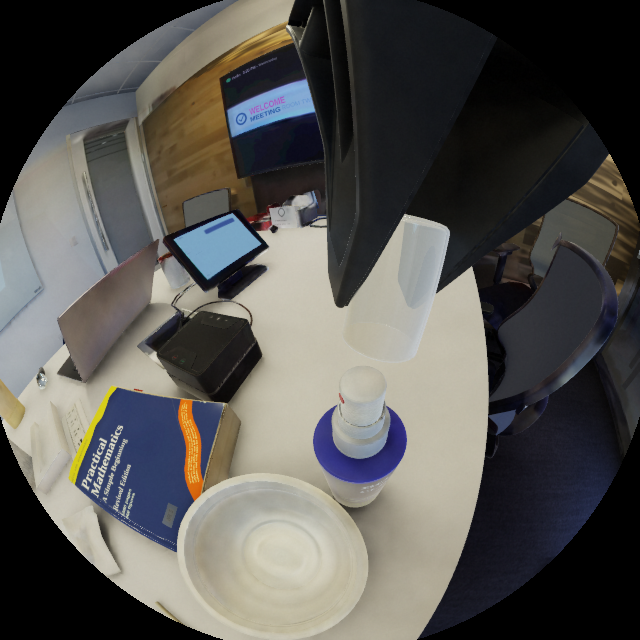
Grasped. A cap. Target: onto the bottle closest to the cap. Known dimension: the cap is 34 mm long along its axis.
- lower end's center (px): (379, 339)
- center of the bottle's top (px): (362, 382)
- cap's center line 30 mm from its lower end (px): (404, 232)
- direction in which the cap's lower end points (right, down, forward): [-0.12, 0.89, 0.43]
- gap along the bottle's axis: 22.6 mm
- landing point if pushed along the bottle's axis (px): (375, 386)
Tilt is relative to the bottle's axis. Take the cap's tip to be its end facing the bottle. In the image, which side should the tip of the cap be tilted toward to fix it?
Right
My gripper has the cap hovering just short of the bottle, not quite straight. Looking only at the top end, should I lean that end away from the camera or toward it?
Toward the camera.
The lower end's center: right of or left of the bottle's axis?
right
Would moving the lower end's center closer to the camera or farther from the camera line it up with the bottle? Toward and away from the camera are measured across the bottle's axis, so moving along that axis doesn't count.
farther
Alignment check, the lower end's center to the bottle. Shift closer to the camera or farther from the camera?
farther
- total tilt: 17 deg
